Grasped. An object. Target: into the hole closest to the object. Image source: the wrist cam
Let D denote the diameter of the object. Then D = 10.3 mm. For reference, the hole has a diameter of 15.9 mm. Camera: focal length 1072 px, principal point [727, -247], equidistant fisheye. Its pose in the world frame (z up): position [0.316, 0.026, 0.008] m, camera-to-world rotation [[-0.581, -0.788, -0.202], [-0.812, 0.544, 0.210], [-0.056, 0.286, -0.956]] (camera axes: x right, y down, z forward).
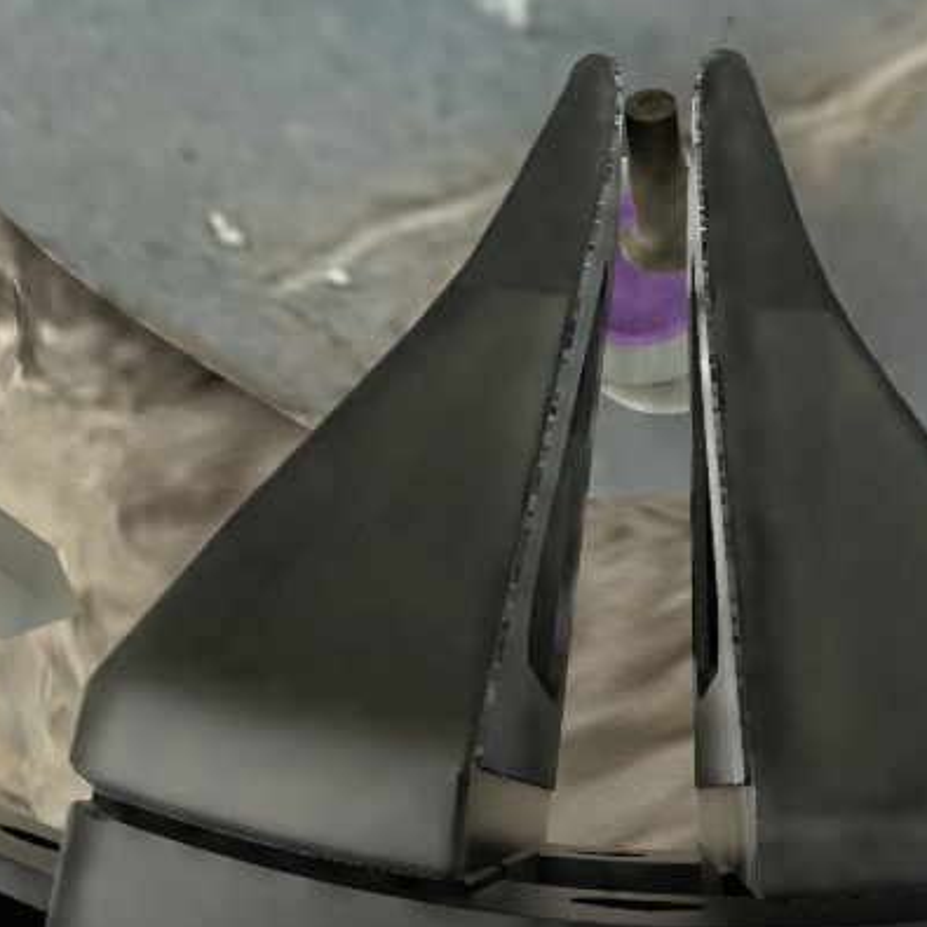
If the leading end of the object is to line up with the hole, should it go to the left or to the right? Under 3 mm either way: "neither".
Left
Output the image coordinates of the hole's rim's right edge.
[706, 269]
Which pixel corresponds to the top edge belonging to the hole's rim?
[638, 203]
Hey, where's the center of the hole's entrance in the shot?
[635, 268]
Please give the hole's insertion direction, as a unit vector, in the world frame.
[-0.68, 0.48, -0.55]
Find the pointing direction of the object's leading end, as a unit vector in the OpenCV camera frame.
[0.04, 0.94, 0.35]
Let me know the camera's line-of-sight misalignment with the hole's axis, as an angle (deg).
14°
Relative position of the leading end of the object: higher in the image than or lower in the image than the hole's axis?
Higher
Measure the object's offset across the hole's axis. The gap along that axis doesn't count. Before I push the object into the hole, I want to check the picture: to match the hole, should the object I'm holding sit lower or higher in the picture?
lower
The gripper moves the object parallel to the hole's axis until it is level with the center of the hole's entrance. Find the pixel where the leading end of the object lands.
[668, 255]
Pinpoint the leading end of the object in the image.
[666, 250]
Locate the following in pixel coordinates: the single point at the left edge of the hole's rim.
[566, 266]
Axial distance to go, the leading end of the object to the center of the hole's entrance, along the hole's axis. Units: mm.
Unclear from nearly end-on: probably 1 to 14 mm. A look from the side would help.
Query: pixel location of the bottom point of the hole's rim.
[633, 335]
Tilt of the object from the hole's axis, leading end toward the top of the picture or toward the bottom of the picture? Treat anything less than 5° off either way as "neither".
Down
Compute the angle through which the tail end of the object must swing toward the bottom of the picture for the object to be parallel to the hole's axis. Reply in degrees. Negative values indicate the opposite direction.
29
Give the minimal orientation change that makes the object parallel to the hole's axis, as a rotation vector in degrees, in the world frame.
[-16, -24, -1]
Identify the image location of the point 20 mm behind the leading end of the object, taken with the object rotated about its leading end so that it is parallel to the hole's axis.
[647, 202]
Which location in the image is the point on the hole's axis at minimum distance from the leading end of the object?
[633, 264]
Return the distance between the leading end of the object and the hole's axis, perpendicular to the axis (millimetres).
4 mm
